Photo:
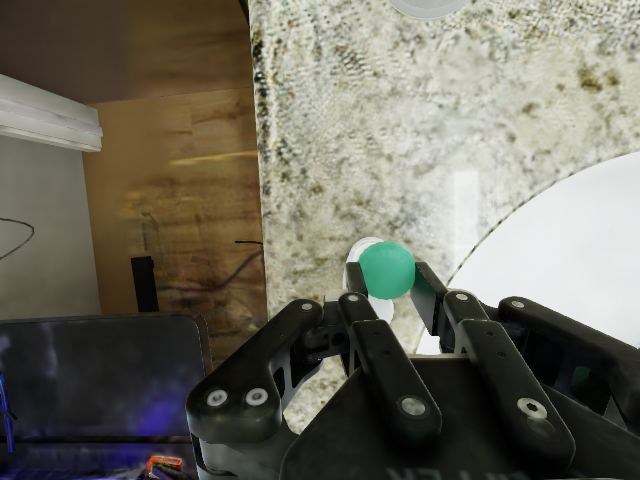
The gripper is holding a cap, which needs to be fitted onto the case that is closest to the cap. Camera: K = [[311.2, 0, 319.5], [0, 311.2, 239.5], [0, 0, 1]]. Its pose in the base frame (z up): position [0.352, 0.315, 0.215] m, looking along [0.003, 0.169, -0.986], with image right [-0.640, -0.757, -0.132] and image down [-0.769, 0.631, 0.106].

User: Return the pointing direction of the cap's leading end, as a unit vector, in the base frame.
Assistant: [0.20, -0.09, -0.98]

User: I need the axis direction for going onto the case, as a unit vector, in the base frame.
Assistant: [0.00, 0.00, -1.00]

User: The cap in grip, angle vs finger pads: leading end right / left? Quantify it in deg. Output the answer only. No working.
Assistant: Right, 3°

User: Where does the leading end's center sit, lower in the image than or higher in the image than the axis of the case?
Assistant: Higher

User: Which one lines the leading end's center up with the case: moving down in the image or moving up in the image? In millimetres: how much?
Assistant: Down, 1.6 mm

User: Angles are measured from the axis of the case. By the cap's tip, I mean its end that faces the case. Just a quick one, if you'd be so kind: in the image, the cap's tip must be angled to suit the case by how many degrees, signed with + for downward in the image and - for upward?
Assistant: +12°

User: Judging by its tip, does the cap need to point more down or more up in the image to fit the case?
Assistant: down
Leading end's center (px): [385, 268]
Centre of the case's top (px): [371, 261]
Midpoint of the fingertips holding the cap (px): [384, 277]
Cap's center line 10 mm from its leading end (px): [387, 276]
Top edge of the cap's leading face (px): [386, 240]
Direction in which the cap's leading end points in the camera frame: [0.07, -0.31, 0.95]
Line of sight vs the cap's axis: 25°
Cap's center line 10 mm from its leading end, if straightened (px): [386, 272]
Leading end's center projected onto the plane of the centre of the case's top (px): [381, 259]
